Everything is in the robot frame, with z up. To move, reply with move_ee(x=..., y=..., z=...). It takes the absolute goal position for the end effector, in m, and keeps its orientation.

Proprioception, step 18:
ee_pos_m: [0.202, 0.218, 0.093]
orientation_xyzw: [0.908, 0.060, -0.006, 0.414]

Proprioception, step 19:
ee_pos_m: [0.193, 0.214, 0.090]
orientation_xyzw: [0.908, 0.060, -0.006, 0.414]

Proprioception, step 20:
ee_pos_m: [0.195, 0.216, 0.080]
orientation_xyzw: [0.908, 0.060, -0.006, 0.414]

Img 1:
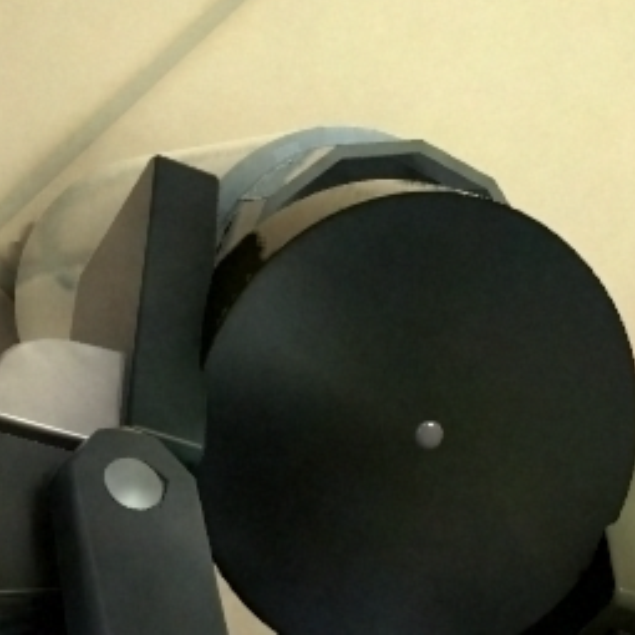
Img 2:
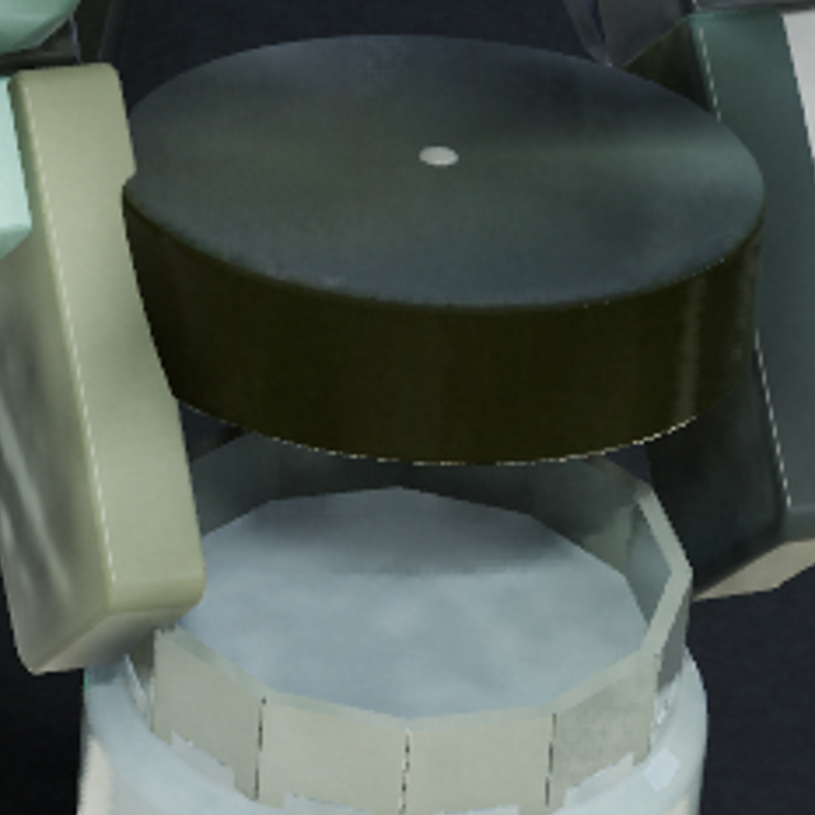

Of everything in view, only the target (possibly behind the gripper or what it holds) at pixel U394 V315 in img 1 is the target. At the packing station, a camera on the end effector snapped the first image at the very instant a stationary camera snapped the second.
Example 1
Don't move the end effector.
move_ee(x=0.195, y=0.216, z=0.080)

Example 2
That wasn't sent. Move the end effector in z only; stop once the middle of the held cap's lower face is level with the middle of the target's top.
move_ee(x=0.195, y=0.216, z=0.068)
